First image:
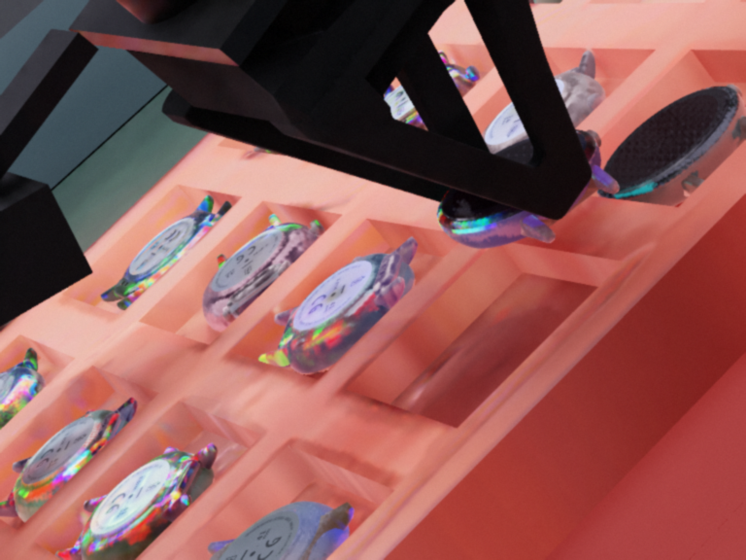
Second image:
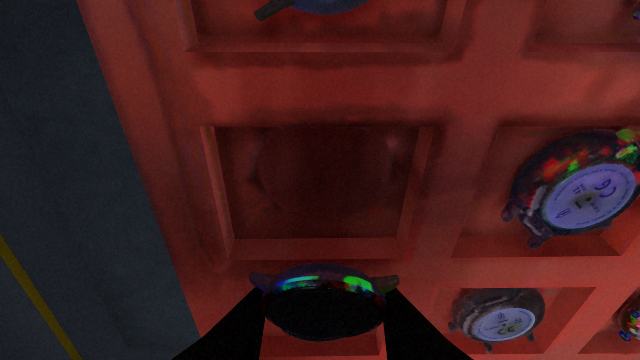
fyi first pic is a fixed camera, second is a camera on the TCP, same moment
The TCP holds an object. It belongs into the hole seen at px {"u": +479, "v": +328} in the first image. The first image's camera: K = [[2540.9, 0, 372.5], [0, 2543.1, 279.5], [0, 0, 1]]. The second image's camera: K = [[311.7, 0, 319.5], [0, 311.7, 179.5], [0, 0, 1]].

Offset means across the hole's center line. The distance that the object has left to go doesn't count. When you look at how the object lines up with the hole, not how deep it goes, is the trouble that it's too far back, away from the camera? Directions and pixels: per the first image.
Yes
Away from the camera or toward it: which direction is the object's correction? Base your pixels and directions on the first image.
Toward the camera.
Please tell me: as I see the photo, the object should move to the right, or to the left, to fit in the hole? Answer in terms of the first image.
To the left
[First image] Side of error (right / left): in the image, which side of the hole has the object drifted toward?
Right
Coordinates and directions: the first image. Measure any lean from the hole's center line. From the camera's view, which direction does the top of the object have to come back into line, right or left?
Left
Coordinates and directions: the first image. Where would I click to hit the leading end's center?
(532, 210)
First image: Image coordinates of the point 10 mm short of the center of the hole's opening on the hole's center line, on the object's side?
(455, 298)
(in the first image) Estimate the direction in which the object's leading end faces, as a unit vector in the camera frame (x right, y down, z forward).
[0.46, 0.82, 0.35]
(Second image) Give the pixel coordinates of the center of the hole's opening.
(316, 202)
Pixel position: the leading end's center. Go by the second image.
(324, 286)
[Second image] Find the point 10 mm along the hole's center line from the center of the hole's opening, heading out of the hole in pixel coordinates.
(316, 222)
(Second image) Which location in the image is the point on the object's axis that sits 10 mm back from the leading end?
(323, 314)
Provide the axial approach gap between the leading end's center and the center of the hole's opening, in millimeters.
11 mm
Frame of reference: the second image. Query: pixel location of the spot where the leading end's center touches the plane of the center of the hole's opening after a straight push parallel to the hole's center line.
(323, 263)
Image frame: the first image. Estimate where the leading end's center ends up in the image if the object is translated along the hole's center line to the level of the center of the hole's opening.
(558, 243)
